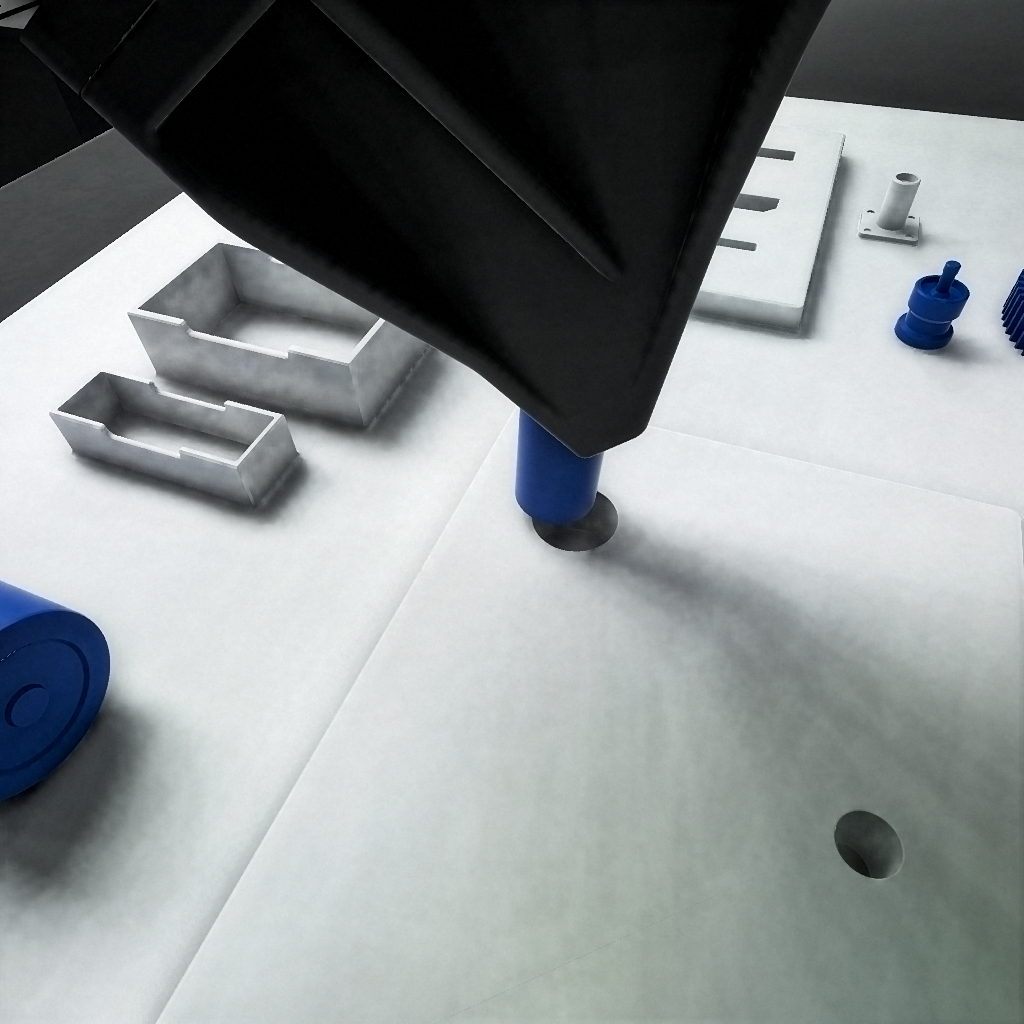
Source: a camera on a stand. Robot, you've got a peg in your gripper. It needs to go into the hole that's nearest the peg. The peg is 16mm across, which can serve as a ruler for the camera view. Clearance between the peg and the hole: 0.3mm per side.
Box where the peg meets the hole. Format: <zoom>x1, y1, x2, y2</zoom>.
<zoom>450, 350, 700, 600</zoom>
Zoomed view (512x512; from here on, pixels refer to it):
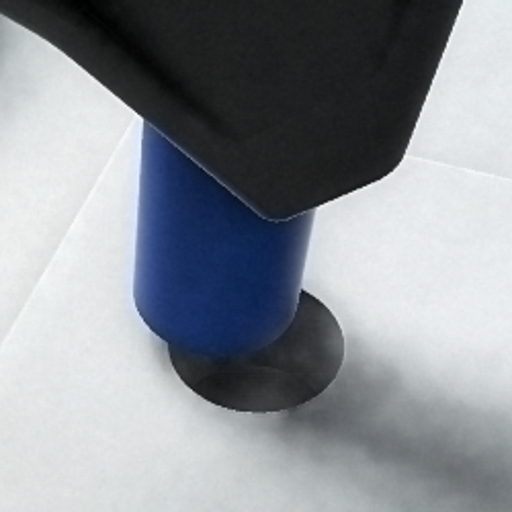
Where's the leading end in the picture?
[214, 293]
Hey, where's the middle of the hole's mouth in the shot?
[255, 342]
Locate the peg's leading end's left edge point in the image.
[132, 287]
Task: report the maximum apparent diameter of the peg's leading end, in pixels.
165
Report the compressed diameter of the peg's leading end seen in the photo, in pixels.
127
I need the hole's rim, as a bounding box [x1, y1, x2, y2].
[169, 279, 343, 411]
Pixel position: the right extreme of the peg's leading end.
[297, 299]
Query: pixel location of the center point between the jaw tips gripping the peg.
[337, 103]
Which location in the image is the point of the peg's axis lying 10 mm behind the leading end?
[223, 224]
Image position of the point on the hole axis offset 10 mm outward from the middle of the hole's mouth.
[258, 272]
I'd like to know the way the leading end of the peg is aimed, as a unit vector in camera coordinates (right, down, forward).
[-0.04, 0.61, 0.79]
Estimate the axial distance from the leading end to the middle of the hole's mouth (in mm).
3.3
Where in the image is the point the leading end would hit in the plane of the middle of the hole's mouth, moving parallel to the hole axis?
[214, 316]
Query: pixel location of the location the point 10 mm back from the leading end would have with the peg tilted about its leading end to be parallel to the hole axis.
[215, 220]
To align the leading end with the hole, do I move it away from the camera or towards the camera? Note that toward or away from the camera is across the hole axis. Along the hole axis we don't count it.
Towards
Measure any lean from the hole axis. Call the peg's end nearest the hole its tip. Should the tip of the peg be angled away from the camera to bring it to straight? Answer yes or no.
no
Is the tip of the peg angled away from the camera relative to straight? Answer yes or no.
yes
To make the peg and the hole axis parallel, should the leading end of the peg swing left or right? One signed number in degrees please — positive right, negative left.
4
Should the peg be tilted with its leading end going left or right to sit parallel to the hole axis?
Right
